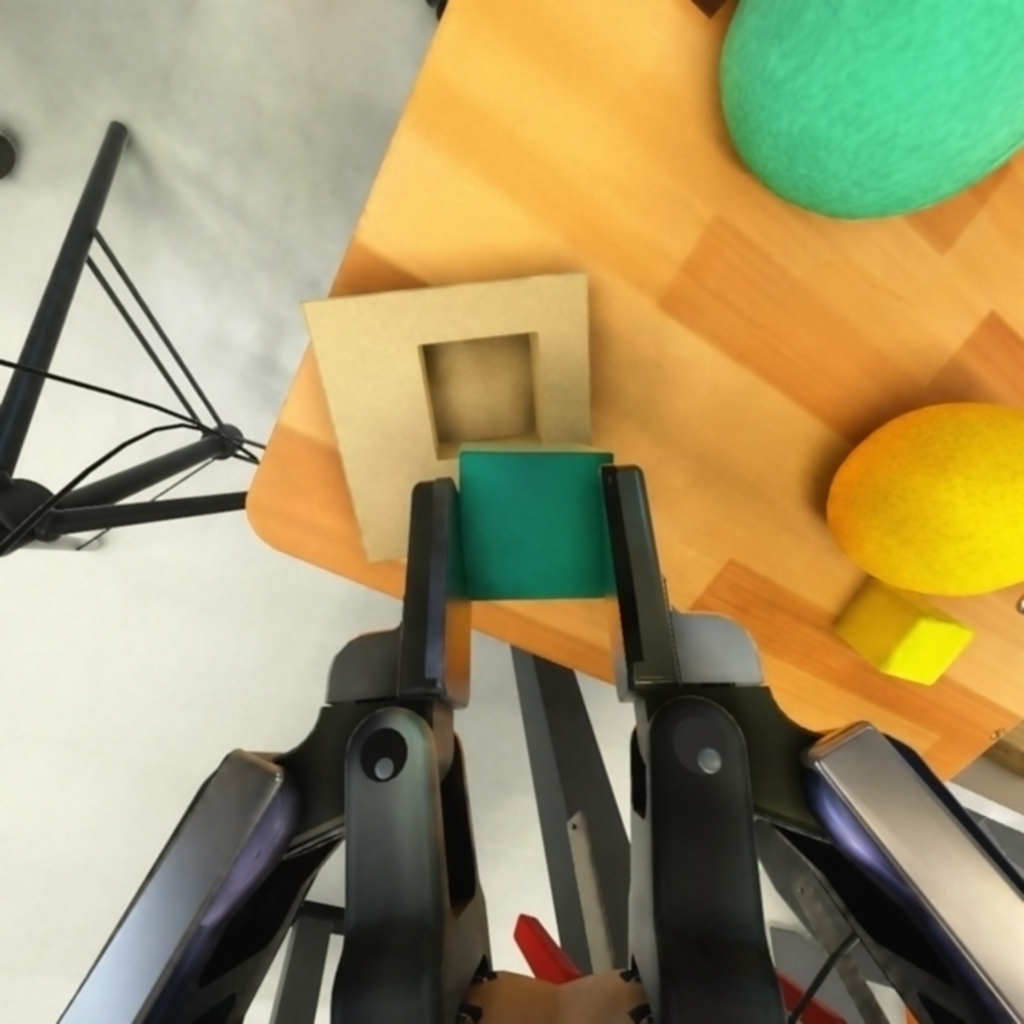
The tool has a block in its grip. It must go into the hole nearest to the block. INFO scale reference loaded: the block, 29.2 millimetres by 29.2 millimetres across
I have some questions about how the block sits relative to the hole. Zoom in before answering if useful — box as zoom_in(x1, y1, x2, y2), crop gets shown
zoom_in(230, 220, 690, 680)
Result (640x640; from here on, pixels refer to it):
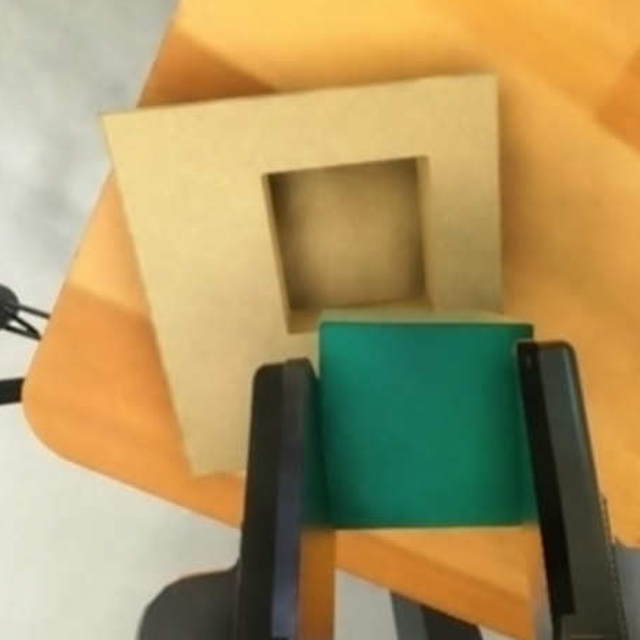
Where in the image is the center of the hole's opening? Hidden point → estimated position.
[355, 248]
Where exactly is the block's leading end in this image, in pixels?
[403, 391]
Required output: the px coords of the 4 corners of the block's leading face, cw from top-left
[320, 308], [486, 310], [480, 468], [321, 470]
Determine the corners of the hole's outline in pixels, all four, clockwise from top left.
[259, 173], [428, 154], [439, 316], [287, 335]
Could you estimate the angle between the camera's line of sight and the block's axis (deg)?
12 degrees
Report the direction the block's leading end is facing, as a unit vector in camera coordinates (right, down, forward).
[-0.09, -0.20, 0.98]
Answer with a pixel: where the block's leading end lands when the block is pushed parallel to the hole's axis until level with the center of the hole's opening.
[389, 348]
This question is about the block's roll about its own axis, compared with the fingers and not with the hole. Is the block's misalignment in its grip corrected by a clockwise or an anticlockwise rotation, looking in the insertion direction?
Anticlockwise
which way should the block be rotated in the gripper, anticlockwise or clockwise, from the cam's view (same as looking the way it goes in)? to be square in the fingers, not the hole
anticlockwise
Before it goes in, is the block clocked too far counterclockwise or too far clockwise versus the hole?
clockwise
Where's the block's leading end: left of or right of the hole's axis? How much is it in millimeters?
0 mm
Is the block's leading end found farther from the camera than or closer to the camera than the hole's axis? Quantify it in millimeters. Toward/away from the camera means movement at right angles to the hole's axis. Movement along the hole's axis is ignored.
Farther, 22 mm
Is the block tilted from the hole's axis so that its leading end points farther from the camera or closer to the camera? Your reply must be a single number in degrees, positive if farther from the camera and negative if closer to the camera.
12
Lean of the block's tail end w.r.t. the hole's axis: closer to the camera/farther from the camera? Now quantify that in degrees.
Closer, 12 degrees
